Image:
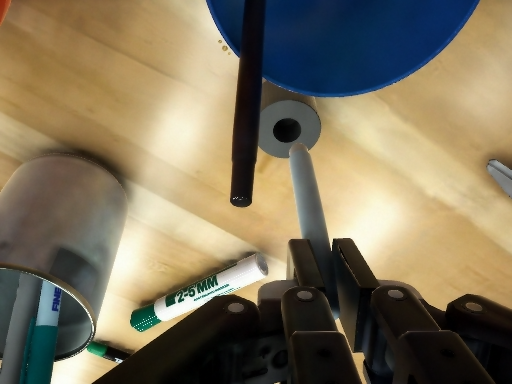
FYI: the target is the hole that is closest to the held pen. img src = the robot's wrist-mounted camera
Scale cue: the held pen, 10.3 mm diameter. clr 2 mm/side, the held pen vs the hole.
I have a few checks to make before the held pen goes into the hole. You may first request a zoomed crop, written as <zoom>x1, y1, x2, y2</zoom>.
<zoom>230, 60, 360, 190</zoom>
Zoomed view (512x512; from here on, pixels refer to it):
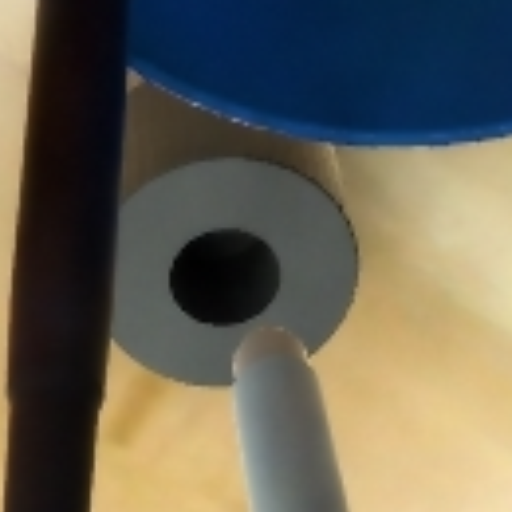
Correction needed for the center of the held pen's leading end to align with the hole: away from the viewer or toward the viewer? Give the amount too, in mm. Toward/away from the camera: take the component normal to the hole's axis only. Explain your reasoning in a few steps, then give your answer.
Leading end at (263, 325), hole at (224, 278)
Gap along the axis ≈ 15.7 mm
Pushed straight in, it lands at (253, 259)
Its miss has a component of 14.5 px toward the viewer
Scale that way ≈ 6.71 px/mm
Offset = 14.5 / 6.71 = 2.2 mm
=> 2.2 mm away
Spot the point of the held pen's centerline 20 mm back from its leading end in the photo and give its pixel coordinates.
(281, 418)
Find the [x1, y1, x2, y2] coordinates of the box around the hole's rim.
[169, 229, 280, 325]
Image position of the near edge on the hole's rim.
(217, 229)
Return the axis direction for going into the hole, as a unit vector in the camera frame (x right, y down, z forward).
[-0.01, -0.62, 0.78]
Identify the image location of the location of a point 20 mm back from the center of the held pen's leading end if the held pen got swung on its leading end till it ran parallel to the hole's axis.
(277, 419)
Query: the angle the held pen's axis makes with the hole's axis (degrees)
1
